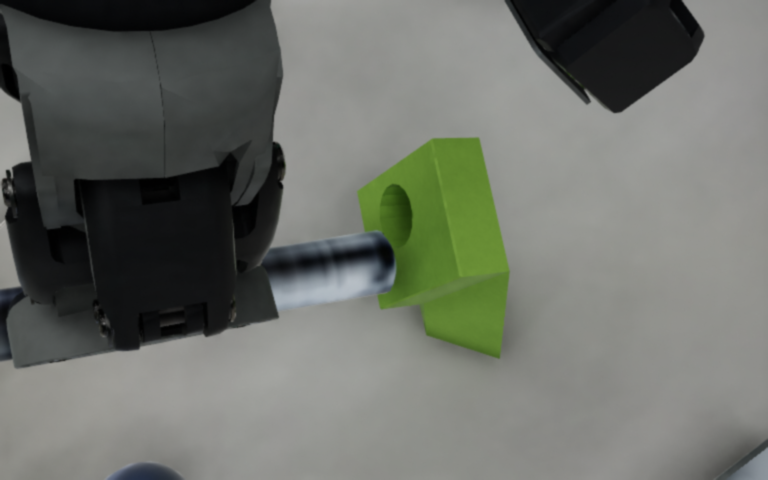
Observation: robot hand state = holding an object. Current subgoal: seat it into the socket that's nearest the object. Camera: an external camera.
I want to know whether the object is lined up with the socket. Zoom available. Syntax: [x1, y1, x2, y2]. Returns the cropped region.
[230, 150, 490, 410]
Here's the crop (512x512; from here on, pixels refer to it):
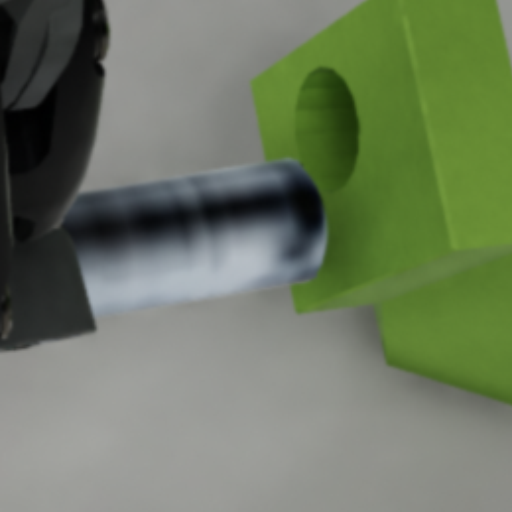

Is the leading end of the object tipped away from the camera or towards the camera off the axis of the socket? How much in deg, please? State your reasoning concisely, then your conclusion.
Leading end at (310, 217)
30 mm back along its center line: (122, 249)
If it were straight, that would be at (130, 236)
The difference has a component of 11.5 px away from the camera
At about 2.75 px/mm, that's 11.5 / 2.75 = 4.2 mm
Its tail end leans asin(4.2 / 30) = 8° that way, so its leading end points towards the camera
=> 8° towards

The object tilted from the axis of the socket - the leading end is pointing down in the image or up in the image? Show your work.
Leading end at (310, 217)
30 mm back along its center line: (122, 249)
If it were straight, that would be at (130, 236)
The difference has a component of 12.7 px down in the image
At about 6.87 px/mm, that's 12.7 / 6.87 = 1.8 mm
Its tail end leans asin(1.8 / 30) = 3° that way, so its leading end points up in the image
=> up

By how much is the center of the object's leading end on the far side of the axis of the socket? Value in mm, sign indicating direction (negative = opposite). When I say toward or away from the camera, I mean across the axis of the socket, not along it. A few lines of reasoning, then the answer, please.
Leading end at (310, 217), socket at (325, 129)
Gap along the axis ≈ 5.6 mm
Pushed straight in, it lands at (341, 214)
Its miss has a component of 7.7 px towards the camera
Scale that way ≈ 3.29 px/mm
Offset = 7.7 / 3.29 = 2.3 mm
=> -2.3

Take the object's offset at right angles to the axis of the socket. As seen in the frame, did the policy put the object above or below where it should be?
Below

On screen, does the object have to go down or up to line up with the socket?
Up
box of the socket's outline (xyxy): [294, 67, 359, 191]
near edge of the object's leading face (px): (332, 217)
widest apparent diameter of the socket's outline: 125 px
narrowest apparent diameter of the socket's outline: 64 px
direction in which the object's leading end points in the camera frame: [0.92, -0.14, 0.37]
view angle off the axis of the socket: 59°
